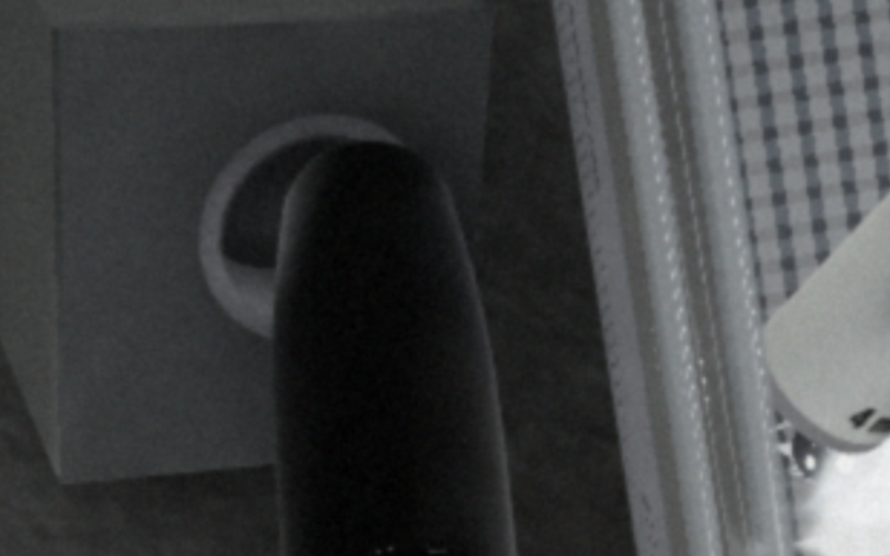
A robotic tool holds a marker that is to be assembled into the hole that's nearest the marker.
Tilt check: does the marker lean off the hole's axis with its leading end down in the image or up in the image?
Up

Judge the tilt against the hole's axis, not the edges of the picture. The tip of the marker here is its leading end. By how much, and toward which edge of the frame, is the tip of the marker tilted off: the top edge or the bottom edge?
7° toward the top edge

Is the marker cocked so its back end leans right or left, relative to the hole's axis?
Left

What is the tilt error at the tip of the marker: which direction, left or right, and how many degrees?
Right, 14°

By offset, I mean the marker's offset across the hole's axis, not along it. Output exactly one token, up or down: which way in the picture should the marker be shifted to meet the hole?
down

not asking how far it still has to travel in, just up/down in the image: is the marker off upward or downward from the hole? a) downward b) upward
b

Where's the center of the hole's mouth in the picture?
(318, 231)

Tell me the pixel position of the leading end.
(367, 209)

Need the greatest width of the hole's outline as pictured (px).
202 px

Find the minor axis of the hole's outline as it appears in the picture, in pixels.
180 px

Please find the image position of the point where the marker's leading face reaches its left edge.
(282, 209)

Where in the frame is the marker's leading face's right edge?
(451, 208)

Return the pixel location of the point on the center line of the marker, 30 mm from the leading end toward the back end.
(387, 431)

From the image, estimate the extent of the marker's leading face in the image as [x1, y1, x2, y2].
[283, 133, 451, 281]

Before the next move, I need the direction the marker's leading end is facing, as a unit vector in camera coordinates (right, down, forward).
[-0.08, -0.62, 0.78]

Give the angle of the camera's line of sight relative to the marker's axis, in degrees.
30°

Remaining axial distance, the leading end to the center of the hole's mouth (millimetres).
3.3 mm

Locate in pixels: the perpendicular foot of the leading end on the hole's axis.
(330, 247)

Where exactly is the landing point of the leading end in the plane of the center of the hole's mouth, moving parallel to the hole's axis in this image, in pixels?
(355, 193)

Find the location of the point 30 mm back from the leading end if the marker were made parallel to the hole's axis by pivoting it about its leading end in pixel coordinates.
(499, 371)
